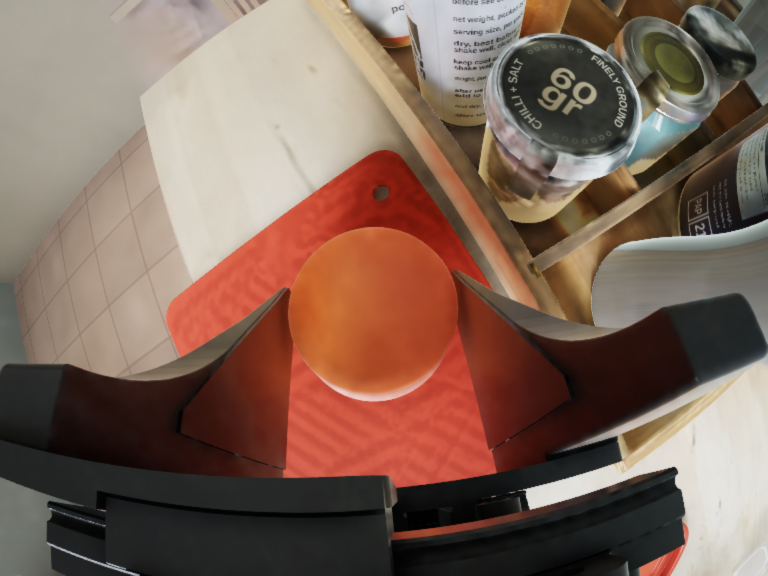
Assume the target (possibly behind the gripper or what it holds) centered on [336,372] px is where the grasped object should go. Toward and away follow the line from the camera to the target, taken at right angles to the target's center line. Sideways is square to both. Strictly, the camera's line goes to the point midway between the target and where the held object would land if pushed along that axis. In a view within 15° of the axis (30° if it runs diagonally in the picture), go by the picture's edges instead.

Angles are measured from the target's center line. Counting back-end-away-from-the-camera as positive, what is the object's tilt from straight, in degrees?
-11 degrees

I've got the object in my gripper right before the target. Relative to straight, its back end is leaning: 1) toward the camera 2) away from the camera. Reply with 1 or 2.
1

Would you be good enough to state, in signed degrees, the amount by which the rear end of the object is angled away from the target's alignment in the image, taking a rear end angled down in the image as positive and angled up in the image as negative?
-9°

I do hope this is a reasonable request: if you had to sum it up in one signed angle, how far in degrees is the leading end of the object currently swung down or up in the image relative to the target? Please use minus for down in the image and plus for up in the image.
-9°

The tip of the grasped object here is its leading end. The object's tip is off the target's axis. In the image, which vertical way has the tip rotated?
Down

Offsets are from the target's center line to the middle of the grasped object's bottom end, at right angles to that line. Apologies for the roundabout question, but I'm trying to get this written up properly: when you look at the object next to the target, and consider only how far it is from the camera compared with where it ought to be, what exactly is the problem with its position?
It's too close to the camera

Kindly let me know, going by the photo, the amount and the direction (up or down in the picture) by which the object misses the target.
Up, 16.0 mm

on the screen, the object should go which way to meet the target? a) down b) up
a

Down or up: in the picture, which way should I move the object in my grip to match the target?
down
